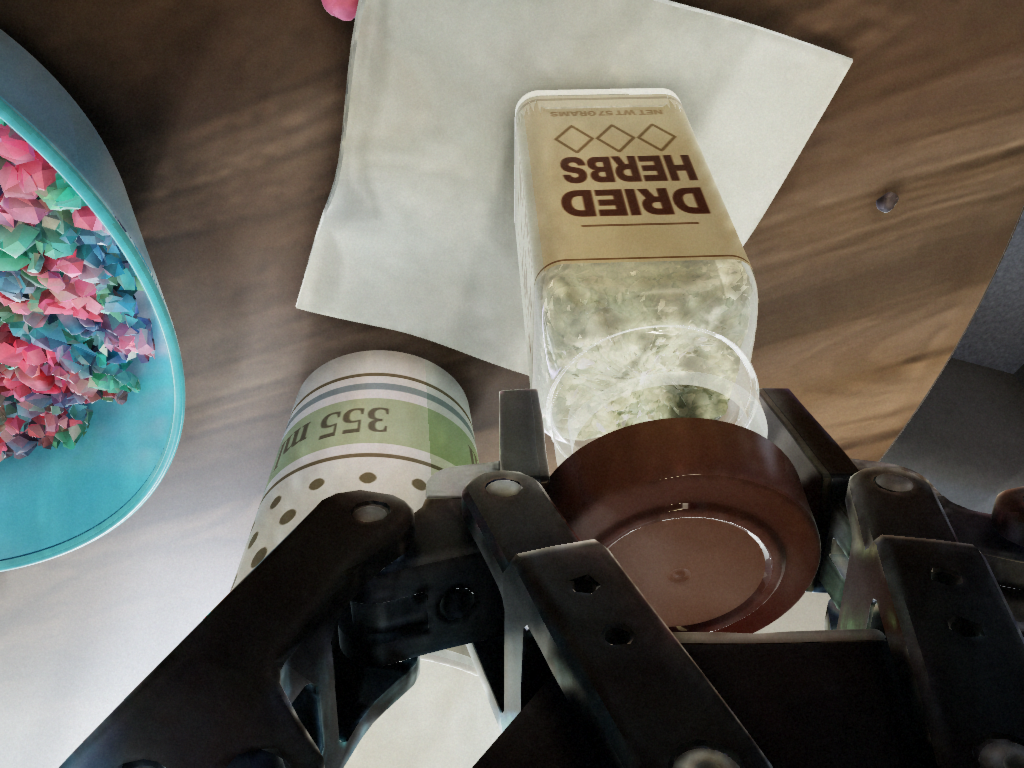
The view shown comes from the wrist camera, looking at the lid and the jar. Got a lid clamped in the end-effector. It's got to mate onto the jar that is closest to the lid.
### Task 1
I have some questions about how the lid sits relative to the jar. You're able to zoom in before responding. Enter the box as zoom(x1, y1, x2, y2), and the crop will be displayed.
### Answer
zoom(380, 210, 850, 680)
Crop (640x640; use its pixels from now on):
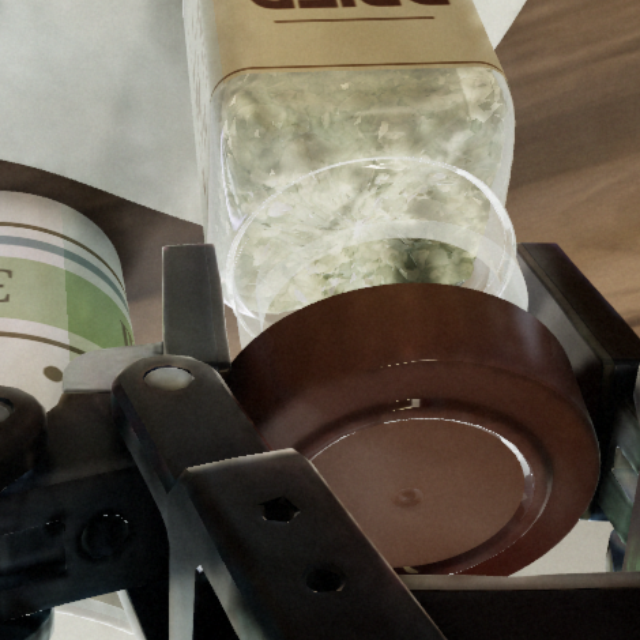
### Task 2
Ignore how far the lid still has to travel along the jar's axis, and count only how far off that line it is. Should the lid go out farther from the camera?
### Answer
No
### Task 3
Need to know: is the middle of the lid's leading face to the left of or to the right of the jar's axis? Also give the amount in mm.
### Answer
2 mm left
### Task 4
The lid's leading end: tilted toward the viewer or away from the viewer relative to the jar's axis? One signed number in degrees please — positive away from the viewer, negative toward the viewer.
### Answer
+5
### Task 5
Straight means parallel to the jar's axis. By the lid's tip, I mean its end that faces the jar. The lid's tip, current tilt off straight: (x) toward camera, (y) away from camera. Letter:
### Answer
y
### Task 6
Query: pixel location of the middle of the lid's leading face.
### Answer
(390, 417)
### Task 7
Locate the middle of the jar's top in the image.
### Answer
(383, 325)
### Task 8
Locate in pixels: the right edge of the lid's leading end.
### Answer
(574, 381)
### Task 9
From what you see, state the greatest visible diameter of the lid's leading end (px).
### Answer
367
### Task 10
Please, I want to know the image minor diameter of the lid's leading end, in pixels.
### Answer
244
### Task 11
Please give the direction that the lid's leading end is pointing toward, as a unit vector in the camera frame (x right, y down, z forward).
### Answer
[-0.02, -0.63, 0.78]
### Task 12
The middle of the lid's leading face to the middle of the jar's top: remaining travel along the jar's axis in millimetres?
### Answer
14 mm
